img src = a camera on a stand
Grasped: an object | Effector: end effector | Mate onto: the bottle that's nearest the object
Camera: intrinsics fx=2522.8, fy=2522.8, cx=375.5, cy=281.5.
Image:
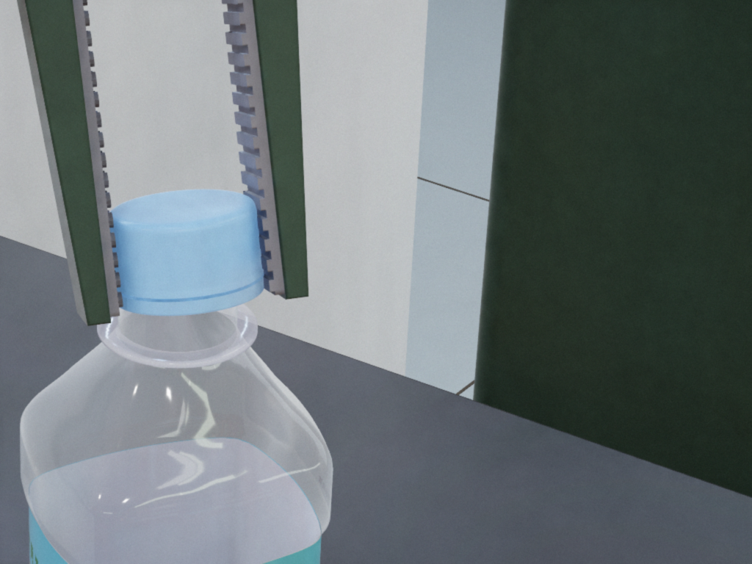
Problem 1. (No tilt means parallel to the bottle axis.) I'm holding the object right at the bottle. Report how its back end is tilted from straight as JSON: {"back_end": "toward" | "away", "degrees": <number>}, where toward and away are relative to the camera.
{"back_end": "away", "degrees": 12}
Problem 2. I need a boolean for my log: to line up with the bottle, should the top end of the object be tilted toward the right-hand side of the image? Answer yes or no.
yes
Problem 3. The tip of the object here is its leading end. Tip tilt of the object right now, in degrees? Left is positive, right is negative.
-6°
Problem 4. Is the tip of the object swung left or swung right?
It's swung right.
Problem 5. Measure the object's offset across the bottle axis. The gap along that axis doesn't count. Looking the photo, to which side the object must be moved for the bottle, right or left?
Left
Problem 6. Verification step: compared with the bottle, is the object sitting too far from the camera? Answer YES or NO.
NO
